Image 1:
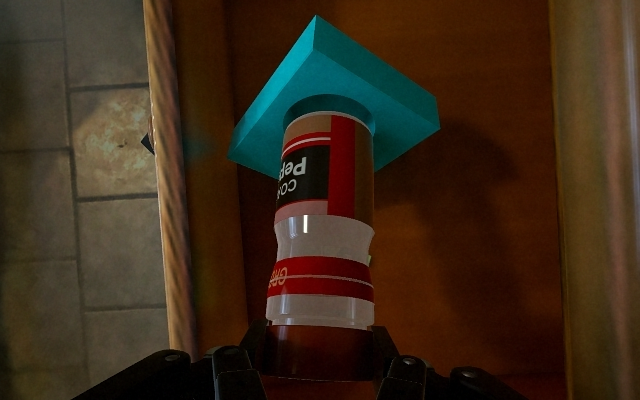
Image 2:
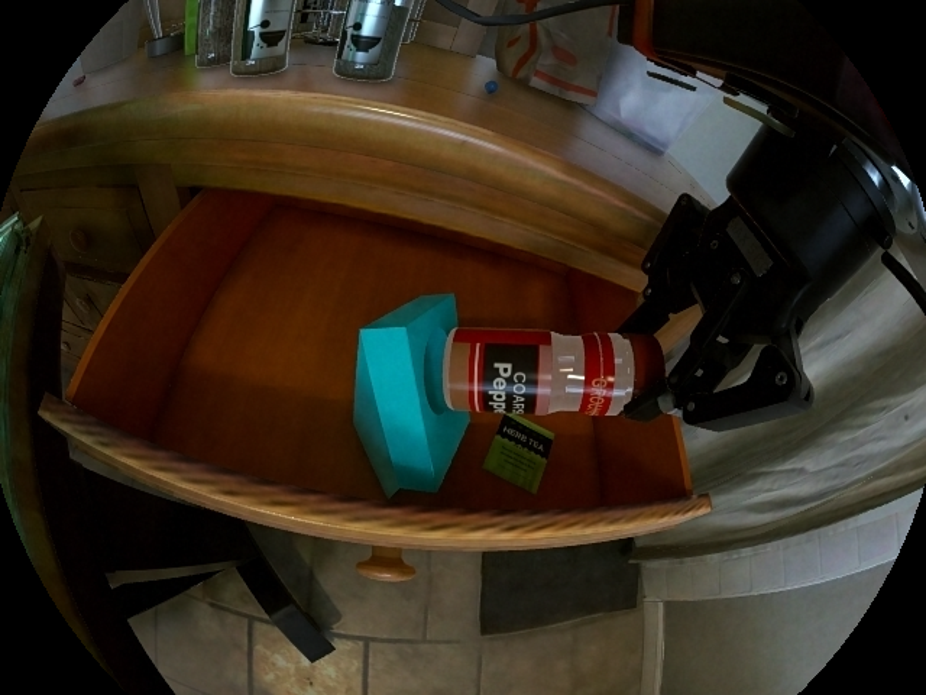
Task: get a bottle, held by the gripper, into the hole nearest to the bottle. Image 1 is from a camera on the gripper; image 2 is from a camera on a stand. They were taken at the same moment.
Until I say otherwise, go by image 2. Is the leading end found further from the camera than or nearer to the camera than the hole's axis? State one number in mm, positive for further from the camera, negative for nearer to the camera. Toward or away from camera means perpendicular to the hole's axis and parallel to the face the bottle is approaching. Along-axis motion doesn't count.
-2.7

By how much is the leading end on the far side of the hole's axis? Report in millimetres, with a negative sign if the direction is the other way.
-2.7
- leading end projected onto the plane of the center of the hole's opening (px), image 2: [438, 368]
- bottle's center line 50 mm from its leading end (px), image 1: [324, 212]
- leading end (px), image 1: [328, 136]

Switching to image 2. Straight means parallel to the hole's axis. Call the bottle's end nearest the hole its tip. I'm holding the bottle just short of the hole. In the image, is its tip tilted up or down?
Up

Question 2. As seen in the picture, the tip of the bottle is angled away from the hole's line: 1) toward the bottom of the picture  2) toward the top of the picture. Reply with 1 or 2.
2
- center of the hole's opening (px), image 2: [440, 371]
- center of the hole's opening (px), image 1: [328, 129]
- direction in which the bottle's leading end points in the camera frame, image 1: [0.05, -0.91, 0.41]

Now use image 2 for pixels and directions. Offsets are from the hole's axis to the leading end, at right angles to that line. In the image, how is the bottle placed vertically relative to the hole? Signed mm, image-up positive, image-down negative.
+1.8 mm

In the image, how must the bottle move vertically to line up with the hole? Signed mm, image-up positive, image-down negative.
-1.8 mm

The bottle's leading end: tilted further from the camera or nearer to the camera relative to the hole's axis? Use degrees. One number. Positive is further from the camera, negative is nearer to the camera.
-6

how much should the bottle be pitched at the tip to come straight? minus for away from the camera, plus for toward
-6°
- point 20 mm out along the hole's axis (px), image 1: [327, 154]
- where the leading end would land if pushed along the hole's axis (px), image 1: [329, 125]
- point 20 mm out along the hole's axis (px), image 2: [469, 371]
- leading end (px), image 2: [450, 368]
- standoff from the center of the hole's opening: 8.2 mm
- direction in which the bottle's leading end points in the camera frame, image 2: [-0.98, -0.03, 0.18]
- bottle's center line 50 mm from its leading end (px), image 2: [529, 371]

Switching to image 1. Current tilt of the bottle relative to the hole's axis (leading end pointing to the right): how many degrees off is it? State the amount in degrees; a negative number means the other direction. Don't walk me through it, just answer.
-1

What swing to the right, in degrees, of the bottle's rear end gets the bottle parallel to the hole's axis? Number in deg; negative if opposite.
-1
